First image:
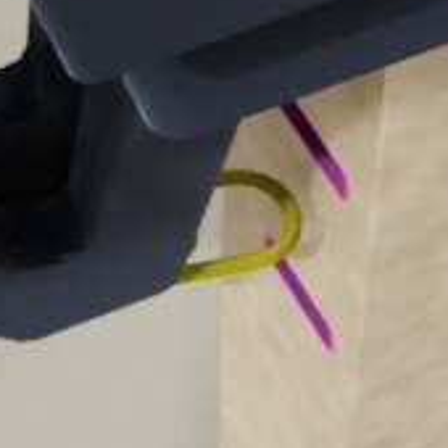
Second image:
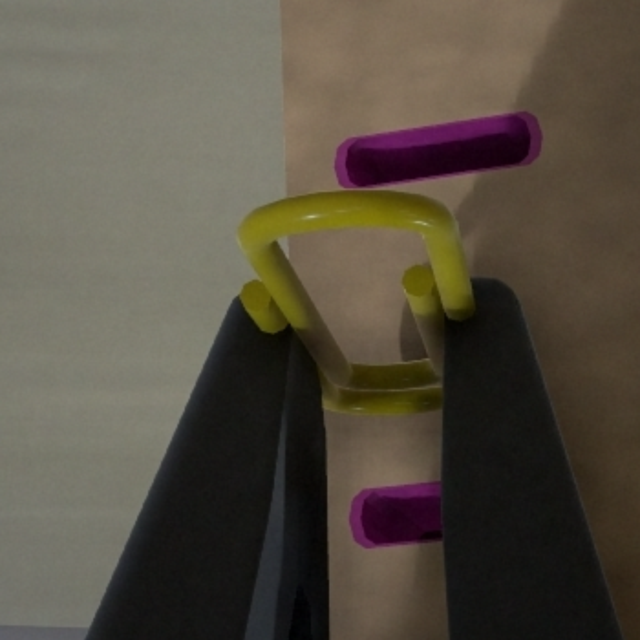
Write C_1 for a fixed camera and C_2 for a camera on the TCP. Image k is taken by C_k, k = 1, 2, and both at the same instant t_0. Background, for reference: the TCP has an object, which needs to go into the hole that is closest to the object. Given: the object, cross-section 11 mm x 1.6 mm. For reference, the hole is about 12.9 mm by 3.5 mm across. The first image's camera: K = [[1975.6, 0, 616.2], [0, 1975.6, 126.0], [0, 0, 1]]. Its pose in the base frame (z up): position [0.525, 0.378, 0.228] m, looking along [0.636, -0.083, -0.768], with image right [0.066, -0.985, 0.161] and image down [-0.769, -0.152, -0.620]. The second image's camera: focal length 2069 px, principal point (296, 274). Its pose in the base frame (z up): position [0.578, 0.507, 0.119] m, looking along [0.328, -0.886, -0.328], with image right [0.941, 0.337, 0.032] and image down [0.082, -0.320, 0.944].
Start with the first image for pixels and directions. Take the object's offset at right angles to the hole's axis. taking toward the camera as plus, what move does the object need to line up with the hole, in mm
+4 mm
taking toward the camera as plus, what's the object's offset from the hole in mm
-4 mm
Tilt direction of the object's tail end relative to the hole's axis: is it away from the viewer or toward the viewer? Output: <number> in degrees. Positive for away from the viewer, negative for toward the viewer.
0.2
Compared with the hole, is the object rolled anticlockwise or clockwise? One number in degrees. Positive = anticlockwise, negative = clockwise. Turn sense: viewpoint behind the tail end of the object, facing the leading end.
-0.5
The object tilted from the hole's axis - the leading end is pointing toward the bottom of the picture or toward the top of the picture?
down
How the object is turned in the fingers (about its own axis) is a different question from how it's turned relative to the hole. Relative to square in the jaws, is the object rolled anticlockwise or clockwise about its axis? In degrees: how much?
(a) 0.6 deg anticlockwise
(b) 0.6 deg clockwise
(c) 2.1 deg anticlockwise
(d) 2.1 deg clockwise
c
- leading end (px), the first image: (299, 208)
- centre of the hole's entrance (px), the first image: (308, 135)
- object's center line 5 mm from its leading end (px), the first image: (244, 218)
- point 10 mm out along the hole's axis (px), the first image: (203, 176)
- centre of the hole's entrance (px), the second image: (458, 509)
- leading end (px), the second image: (408, 403)
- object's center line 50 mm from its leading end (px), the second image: (316, 210)
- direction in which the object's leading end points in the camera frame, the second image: [0.13, 0.22, 0.97]
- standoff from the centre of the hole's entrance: 2 mm
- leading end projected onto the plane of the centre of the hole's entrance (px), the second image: (416, 410)
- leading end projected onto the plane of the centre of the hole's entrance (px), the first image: (318, 200)
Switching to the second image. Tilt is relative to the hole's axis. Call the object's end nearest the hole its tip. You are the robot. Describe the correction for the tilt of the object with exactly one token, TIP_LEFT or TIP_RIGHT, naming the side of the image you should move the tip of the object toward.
TIP_RIGHT
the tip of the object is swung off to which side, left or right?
left
